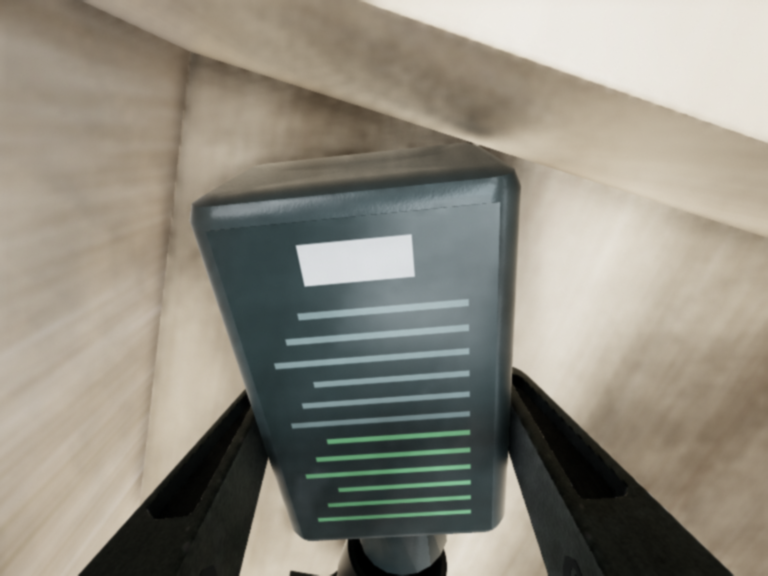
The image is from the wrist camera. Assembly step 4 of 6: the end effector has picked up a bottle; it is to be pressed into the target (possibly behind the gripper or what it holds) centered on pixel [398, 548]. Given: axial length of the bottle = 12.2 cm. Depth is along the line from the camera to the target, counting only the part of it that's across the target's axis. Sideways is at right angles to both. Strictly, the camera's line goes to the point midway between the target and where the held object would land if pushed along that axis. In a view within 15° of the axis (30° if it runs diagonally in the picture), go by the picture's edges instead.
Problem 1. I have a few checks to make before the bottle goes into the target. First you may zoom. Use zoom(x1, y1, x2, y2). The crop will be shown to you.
zoom(280, 146, 710, 576)
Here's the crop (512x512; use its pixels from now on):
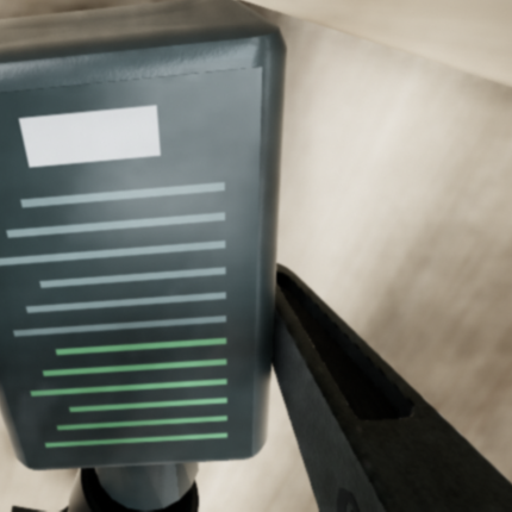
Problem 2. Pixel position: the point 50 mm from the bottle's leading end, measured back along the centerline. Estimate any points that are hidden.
(129, 325)
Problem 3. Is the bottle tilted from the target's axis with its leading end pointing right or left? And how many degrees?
Right, 18°
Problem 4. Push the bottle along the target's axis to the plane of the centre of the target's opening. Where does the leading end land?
(138, 473)
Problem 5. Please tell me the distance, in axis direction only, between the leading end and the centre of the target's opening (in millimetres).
8.6 mm
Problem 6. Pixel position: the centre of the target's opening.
(140, 479)
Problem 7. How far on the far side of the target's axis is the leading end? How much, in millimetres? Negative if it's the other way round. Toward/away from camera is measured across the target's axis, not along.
1.3
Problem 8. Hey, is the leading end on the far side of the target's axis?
Yes
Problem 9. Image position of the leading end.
(146, 453)
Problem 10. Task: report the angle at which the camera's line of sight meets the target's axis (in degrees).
40°
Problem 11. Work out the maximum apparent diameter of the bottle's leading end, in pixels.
106 px
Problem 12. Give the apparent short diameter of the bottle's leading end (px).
103 px
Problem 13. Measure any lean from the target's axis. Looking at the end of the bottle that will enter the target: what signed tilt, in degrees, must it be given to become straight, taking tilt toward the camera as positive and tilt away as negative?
15°
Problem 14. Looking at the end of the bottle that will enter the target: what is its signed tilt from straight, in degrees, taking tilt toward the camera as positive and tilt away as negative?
-15°
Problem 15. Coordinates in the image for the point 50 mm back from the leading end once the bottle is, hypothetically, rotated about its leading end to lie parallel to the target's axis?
(204, 315)
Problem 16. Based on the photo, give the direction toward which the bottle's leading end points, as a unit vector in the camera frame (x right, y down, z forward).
[0.10, 0.89, 0.45]
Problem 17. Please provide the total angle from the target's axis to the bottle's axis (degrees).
23°
